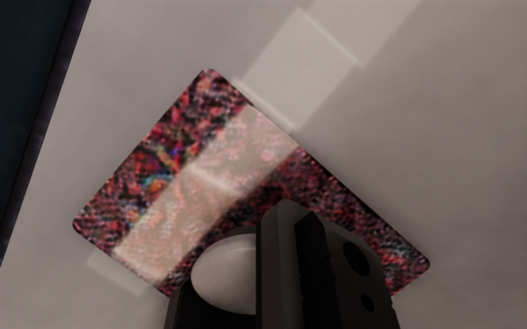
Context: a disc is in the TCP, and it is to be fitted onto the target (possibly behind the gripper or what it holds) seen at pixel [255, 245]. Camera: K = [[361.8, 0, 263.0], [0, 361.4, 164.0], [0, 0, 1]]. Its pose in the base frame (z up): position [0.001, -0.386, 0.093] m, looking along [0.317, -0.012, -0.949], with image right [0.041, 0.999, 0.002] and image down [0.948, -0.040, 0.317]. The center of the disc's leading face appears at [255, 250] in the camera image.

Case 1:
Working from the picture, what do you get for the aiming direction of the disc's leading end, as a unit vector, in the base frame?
[-0.38, 0.02, -0.93]

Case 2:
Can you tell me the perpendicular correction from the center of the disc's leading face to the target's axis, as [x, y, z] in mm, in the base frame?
[3.9, -0.4, 0.0]

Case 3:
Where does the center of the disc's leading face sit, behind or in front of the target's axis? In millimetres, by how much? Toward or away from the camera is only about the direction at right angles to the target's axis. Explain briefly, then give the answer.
Leading end at [255, 250], target at [255, 245]
Gap along the axis ≈ 8.8 mm
Pushed straight on, it lands at [255, 232]
Its miss has a component of 12.9 px toward the viewer
Scale that way ≈ 3.29 px/mm
Offset = 12.9 / 3.29 = 3.9 mm
Final answer: 3.9 mm in front

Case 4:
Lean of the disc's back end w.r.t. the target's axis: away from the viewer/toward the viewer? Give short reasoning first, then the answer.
If it were straight, the disc would be seen about 32° from end-on
It's seen about 54° from end-on
Its back end leans 54 - 32 = 22° away from the viewer, so its leading end points toward the viewer
Final answer: Away
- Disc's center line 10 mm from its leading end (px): [254, 288]
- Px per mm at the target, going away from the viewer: 3.3
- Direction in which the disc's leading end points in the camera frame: [0.00, -0.65, 0.76]
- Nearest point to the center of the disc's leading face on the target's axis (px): [254, 264]
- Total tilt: 22°
